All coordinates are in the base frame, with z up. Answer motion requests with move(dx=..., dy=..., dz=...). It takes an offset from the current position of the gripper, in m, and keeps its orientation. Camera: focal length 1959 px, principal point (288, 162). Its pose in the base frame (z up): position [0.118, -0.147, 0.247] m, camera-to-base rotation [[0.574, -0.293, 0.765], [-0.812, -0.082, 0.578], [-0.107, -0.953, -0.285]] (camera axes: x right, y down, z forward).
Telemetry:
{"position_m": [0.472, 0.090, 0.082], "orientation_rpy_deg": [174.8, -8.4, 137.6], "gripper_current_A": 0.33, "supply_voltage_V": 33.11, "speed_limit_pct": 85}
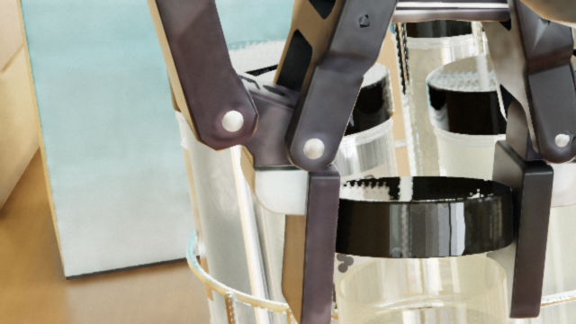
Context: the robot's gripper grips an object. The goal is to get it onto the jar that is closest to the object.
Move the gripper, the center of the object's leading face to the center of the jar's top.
move(dx=0.000, dy=0.000, dz=-0.009)
